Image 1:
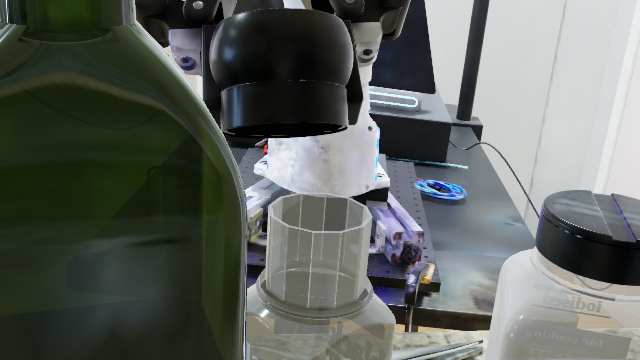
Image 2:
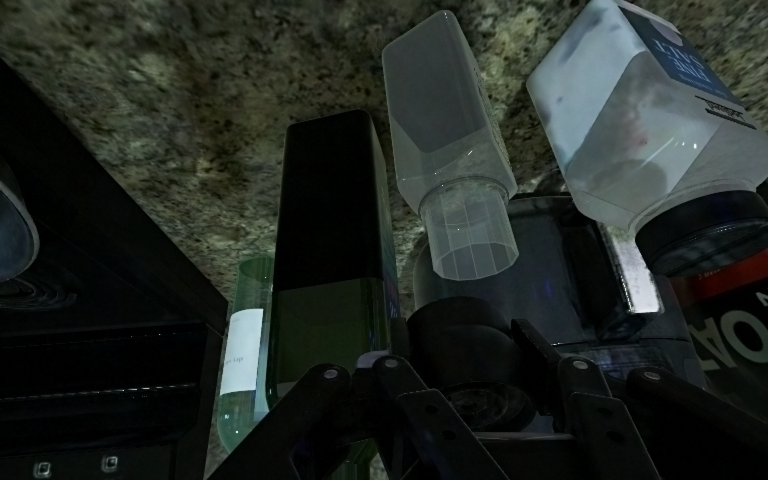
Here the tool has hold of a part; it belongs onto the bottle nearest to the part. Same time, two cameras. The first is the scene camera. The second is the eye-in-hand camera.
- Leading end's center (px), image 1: (285, 131)
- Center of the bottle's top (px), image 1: (320, 211)
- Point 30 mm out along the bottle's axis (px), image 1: (325, 138)
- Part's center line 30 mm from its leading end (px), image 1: (281, 51)
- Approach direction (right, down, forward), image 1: [-0.07, 0.94, 0.34]
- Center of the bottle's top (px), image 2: (475, 262)
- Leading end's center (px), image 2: (454, 333)
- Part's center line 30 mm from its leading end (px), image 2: (467, 394)
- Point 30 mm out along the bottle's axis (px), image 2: (488, 321)
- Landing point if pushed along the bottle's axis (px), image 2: (442, 267)
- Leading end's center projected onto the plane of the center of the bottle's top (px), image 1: (280, 213)

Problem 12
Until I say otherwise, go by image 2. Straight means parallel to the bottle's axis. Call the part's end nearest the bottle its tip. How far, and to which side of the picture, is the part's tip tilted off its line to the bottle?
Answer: 2.6° to the left

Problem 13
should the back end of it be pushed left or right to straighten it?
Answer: left

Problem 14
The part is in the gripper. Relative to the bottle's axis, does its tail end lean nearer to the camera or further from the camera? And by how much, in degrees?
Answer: Nearer, 23.4°

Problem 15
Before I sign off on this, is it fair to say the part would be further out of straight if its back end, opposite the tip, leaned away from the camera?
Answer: No

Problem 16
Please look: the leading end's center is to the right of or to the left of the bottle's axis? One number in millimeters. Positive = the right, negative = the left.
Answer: -16.0

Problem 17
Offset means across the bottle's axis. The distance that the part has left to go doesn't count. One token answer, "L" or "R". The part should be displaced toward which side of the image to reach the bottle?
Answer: R

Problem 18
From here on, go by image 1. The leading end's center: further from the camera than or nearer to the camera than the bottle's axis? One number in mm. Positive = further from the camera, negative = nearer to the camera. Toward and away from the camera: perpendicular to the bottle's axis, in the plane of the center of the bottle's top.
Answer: -4.9
